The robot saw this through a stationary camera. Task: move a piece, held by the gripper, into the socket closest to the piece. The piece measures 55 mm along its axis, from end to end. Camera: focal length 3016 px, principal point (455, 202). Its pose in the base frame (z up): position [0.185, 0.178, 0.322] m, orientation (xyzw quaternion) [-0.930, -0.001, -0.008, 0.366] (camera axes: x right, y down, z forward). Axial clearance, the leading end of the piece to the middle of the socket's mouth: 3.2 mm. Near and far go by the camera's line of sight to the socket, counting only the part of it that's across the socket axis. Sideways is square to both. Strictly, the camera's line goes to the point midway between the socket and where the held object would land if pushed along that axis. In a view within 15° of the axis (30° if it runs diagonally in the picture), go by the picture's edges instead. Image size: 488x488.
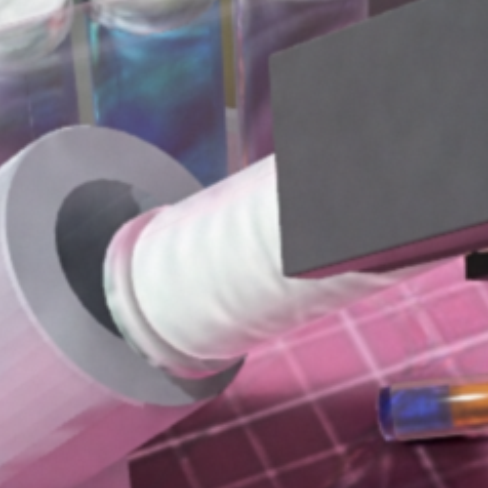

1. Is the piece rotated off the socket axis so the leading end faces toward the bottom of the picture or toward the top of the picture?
Up
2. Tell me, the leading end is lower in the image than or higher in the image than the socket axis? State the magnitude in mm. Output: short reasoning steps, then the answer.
Leading end at (171, 297), socket at (133, 263)
Gap along the axis ≈ 3.2 mm
Pushed straight in, it lands at (154, 309)
Its miss has a component of 49.5 px toward the bottom of the picture
Scale that way ≈ 8.73 px/mm
Offset = 49.5 / 8.73 = 5.7 mm
So: Lower, 5.7 mm
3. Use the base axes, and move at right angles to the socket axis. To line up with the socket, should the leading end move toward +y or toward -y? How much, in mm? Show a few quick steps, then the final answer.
Move toward the bottom of the picture ≈ -5.7 mm, along [0.58, -0.58, -0.58]
Move away from the viewer ≈ 1.5 mm, along [0.50, 0.81, -0.31]
y: -5.7 × -0.58 + 1.5 × 0.81 = 4.5 mm
So: +y, 4.5 mm
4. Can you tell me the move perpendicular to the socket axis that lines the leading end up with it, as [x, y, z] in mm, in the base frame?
[-2.5, 4.5, 2.8]
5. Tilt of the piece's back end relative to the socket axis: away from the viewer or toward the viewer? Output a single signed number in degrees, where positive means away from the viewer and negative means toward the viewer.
-6
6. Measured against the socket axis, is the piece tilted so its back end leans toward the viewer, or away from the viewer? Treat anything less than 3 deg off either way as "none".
Toward
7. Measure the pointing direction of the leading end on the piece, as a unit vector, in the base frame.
[-0.63, 0.23, -0.74]
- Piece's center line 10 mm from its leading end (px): (223, 270)
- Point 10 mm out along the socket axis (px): (186, 226)
